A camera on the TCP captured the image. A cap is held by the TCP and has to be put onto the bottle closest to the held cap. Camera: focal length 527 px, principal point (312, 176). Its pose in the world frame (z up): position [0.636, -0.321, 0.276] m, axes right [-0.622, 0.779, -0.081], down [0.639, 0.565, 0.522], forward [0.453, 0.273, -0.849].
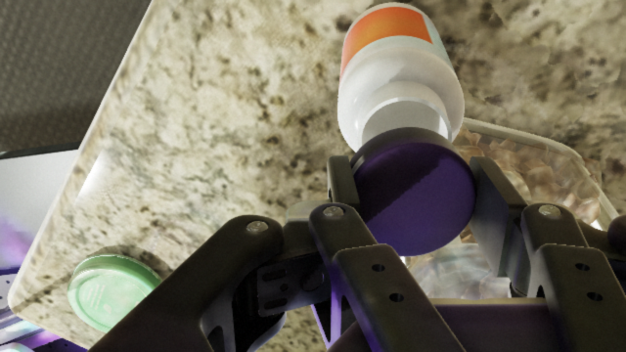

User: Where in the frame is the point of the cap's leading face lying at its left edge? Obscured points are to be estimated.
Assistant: (343, 194)
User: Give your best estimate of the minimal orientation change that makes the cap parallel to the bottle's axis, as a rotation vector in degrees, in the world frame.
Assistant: [3, 8, 0]
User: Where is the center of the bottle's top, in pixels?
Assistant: (404, 140)
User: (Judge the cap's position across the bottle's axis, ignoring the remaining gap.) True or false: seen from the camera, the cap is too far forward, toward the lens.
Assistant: False
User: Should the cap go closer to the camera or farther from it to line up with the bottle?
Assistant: Closer
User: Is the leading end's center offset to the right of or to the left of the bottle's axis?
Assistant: Left
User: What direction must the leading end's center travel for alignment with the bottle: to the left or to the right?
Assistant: Right
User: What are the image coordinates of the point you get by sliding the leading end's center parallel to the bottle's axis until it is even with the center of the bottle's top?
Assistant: (399, 147)
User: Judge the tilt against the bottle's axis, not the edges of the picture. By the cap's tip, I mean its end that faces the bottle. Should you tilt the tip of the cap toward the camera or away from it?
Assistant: toward
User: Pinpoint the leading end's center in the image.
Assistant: (403, 182)
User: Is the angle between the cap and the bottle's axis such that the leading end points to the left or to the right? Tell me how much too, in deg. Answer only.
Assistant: Left, 8°
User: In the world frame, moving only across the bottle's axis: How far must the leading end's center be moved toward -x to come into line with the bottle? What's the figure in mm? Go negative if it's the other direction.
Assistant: 3.4
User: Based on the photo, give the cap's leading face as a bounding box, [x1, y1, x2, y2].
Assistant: [342, 126, 463, 233]
